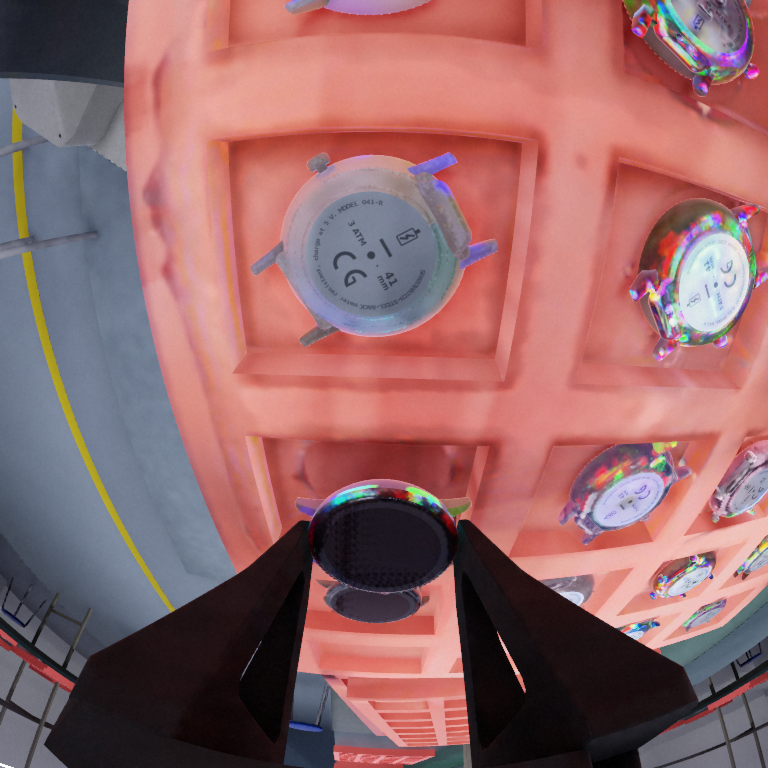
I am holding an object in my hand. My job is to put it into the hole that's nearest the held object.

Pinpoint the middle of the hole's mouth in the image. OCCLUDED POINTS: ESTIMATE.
(364, 509)
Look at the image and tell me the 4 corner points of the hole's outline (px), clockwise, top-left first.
(242, 433), (489, 445), (459, 560), (275, 550)
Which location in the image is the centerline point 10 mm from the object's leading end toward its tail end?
(382, 549)
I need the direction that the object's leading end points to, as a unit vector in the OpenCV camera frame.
[0.03, -0.37, 0.93]
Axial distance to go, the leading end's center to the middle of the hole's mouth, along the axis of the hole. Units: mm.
6 mm
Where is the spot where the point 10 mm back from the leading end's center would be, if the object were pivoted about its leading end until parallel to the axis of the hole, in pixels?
(382, 552)
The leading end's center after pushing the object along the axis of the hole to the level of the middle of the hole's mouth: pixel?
(384, 510)
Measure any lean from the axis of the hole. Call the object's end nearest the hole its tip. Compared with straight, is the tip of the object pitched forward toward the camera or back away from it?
The tip is pitched back away from the camera.
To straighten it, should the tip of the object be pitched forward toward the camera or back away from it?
The tip should be pitched forward toward the camera.
